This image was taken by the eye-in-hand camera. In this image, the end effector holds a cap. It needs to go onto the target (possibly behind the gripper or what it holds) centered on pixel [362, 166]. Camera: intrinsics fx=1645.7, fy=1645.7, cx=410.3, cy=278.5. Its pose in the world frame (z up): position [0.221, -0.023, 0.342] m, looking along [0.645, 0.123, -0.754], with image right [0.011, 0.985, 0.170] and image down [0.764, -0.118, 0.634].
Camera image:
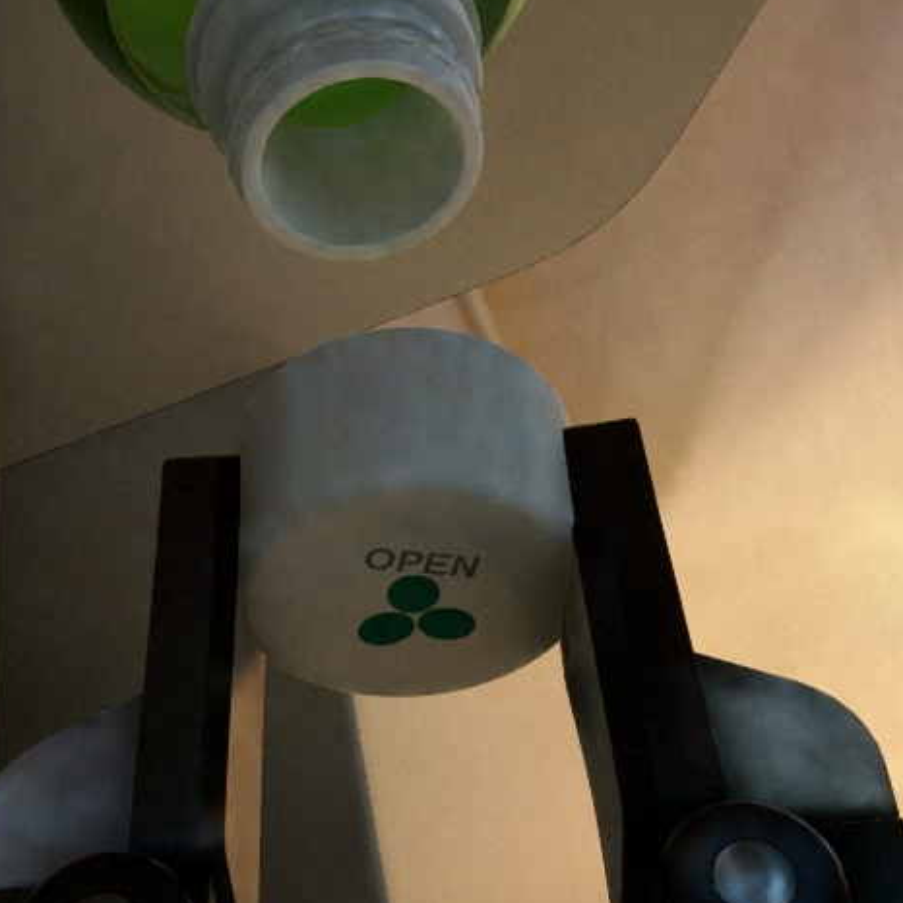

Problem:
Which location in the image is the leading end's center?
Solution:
(401, 441)

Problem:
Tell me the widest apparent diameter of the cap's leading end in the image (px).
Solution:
337 px

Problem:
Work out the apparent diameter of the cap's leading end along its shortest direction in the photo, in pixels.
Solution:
227 px

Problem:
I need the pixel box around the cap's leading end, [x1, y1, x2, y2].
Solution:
[232, 319, 569, 548]

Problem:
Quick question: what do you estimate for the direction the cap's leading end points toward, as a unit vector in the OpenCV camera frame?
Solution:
[-0.06, -0.67, 0.74]

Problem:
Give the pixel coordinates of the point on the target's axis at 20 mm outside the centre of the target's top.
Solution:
(395, 293)

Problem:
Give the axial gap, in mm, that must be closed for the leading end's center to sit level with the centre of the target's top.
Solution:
31.2 mm

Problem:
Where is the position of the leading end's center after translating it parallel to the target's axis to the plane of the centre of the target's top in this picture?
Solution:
(351, 227)

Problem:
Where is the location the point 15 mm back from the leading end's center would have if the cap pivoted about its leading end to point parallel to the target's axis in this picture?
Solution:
(432, 571)

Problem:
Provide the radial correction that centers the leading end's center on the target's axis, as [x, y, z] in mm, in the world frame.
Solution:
[-7.7, 1.4, 0.0]

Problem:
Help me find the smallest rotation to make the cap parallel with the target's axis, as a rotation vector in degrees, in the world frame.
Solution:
[-7, -2, 0]

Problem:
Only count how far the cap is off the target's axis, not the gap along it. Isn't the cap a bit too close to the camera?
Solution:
No

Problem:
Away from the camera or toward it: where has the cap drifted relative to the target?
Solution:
Away from it

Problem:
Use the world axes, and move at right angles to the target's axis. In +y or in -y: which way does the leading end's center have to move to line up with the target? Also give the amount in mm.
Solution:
+y, 1.4 mm

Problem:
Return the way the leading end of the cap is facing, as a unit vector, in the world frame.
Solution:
[-0.03, 0.11, -0.99]

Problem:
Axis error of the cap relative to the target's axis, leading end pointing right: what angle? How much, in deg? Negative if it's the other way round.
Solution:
7

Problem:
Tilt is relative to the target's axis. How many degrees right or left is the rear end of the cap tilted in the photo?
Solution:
7° left.

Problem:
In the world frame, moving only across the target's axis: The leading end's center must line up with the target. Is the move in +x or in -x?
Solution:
-x

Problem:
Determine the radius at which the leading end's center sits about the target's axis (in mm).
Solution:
7.8 mm
